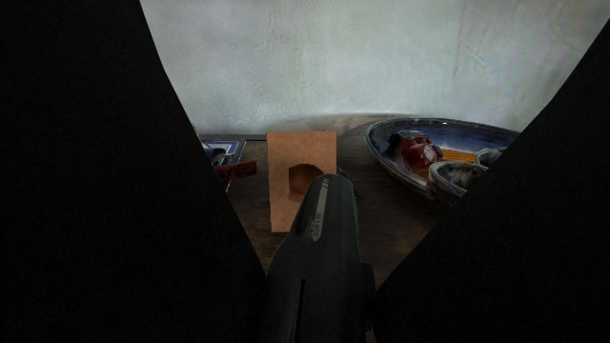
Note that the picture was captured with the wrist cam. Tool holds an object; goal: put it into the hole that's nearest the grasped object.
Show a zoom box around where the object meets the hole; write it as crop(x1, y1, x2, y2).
crop(230, 103, 470, 343)
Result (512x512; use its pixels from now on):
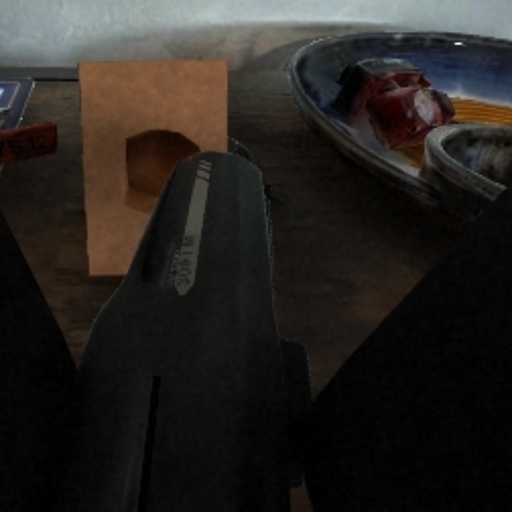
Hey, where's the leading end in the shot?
[215, 188]
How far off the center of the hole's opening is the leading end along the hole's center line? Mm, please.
Unclear when looking along the axis: roughly 11 to 29 mm. A look from the side would settle it.
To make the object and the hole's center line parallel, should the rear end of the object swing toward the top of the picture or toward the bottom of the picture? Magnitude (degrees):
up, 18°
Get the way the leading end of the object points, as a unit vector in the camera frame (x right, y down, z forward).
[0.16, -0.46, 0.87]
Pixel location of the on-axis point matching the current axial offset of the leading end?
[156, 191]
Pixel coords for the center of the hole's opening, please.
[158, 172]
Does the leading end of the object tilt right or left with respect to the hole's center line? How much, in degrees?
right, 9°
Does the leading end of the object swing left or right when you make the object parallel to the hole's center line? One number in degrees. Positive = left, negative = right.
9
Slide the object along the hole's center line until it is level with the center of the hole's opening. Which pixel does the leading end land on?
[208, 170]
